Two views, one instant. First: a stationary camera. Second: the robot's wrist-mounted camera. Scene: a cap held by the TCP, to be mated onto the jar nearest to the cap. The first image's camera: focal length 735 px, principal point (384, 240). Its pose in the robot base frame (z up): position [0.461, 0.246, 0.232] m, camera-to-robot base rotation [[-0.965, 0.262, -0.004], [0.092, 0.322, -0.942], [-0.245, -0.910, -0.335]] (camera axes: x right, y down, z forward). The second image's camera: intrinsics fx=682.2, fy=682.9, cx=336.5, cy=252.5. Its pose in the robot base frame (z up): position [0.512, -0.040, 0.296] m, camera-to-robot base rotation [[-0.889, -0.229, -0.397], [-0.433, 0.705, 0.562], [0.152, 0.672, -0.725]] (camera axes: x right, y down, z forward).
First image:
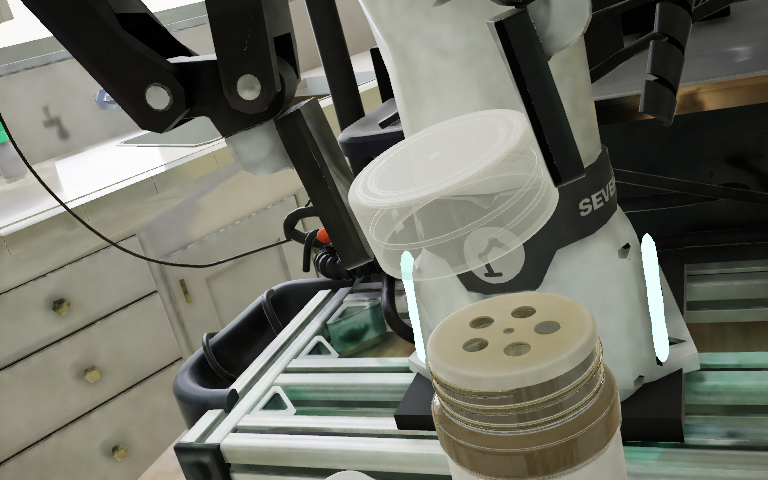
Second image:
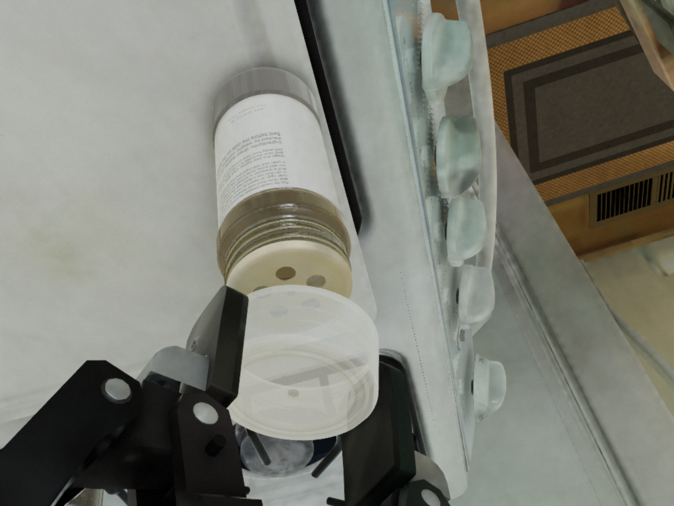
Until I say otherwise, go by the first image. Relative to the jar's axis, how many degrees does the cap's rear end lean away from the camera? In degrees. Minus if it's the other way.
-5.8

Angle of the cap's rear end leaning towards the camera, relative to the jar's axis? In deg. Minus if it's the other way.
+5.8

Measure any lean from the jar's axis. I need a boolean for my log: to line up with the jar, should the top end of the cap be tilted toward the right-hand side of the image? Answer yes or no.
yes

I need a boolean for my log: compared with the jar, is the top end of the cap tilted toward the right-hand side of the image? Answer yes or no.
no

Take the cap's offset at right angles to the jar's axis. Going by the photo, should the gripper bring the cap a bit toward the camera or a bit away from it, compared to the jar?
A bit toward the camera, 6 mm.

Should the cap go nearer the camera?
Yes

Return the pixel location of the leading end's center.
(465, 223)

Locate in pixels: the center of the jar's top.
(508, 330)

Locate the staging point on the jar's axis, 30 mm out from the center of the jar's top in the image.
(482, 210)

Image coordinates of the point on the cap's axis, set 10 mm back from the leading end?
(449, 186)

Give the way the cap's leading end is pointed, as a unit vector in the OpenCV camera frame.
[0.41, 0.82, 0.40]

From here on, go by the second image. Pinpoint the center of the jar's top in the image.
(290, 293)

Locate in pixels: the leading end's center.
(299, 340)

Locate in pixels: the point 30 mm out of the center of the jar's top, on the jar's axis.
(301, 370)

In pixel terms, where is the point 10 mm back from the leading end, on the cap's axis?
(296, 369)

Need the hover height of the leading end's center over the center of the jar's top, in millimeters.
26

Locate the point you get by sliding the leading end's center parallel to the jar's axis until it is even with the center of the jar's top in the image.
(289, 275)

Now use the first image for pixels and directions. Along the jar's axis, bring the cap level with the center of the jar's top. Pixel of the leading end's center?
(487, 320)

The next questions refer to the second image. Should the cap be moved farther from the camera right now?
Yes
